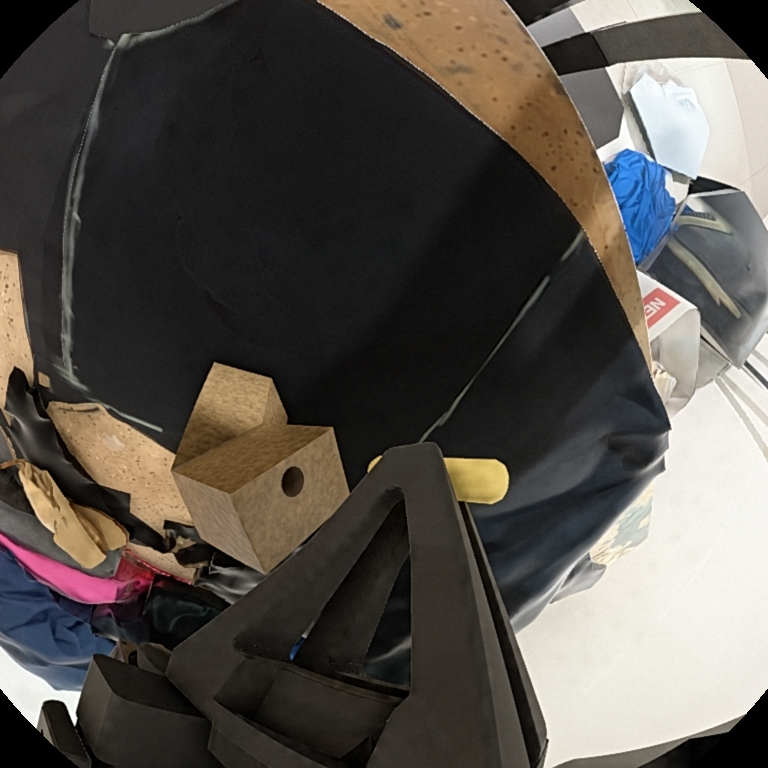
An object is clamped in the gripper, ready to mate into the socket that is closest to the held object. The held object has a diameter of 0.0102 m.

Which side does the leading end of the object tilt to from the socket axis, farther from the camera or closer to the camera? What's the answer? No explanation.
farther
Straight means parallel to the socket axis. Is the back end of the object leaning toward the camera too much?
Yes
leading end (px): (373, 471)
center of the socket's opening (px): (293, 481)
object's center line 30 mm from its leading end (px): (469, 480)
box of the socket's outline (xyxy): [281, 466, 304, 497]
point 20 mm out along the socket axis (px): (337, 490)
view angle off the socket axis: 45°
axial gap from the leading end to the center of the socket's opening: 32.5 mm
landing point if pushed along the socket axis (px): (295, 460)
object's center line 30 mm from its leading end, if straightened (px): (474, 480)
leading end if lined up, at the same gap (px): (371, 496)
